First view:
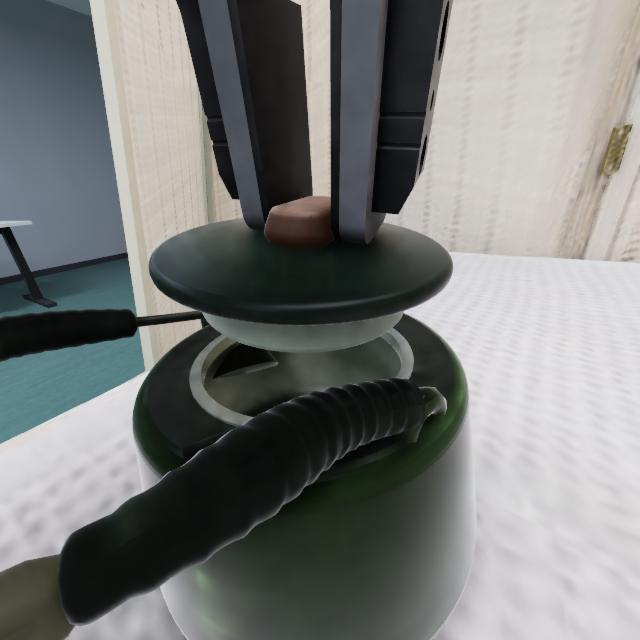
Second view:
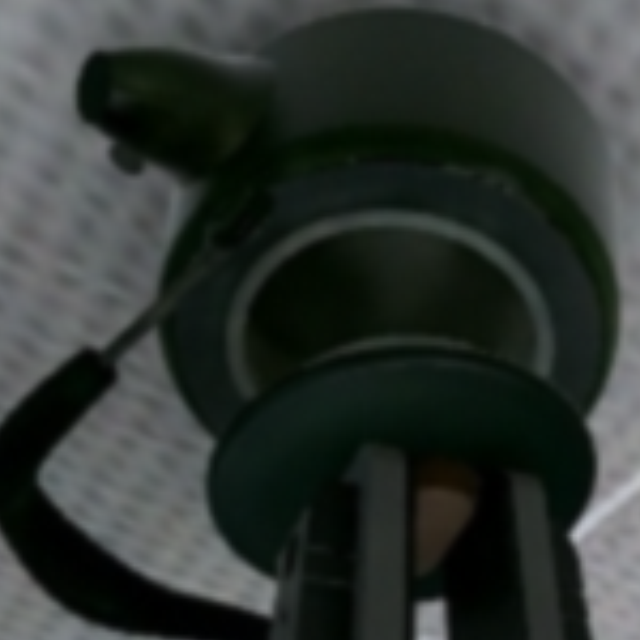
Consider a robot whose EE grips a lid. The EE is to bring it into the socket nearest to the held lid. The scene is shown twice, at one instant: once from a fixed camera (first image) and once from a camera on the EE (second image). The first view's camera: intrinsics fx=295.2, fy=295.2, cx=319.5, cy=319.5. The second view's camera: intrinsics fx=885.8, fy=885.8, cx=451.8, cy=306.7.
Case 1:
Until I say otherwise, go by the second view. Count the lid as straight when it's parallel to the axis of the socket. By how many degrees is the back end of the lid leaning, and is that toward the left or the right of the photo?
5°, toward the right.
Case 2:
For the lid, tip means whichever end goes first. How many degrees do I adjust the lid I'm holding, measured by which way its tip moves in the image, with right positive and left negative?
5°
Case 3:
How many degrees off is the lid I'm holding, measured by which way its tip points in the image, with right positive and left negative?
-5°
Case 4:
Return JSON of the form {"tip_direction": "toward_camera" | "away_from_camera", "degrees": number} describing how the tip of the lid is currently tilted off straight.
{"tip_direction": "toward_camera", "degrees": 6}
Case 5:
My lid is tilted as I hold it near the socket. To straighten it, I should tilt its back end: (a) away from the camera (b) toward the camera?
b
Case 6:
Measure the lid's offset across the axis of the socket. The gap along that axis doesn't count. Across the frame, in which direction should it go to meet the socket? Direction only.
left
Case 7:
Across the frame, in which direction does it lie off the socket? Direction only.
right
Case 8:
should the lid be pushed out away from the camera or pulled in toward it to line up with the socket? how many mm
pulled in toward the camera, 3.9 mm
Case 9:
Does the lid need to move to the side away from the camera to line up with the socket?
No
